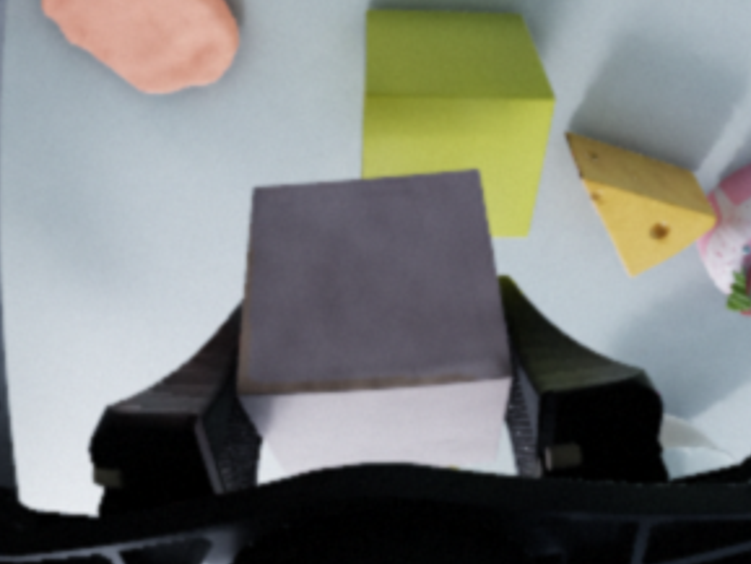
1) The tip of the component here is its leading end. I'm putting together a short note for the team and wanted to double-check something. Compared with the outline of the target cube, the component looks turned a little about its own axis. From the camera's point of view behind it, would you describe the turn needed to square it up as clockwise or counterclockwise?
Clockwise
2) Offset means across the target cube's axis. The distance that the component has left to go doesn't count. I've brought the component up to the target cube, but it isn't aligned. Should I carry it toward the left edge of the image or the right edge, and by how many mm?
The right edge, 26.0 mm
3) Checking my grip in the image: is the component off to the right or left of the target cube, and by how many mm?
Left, 26.0 mm
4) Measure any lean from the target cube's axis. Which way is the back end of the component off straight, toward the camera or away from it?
Away from the camera, by 11.3°.
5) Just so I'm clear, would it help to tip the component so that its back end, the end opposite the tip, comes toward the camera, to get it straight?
Yes
